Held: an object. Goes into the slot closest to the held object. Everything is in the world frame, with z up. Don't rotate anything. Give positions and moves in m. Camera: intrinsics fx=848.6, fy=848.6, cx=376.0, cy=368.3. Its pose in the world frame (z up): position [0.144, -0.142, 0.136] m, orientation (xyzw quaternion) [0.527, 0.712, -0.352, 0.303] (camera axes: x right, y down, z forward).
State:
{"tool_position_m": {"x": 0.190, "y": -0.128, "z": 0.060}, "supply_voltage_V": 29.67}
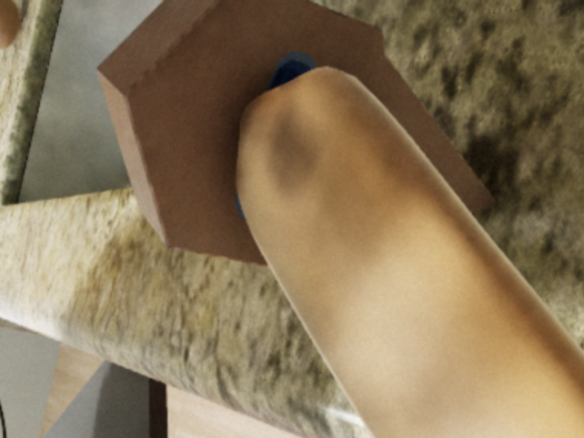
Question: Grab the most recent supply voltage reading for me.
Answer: 29.67 V
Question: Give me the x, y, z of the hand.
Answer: {"x": 0.190, "y": -0.128, "z": 0.060}
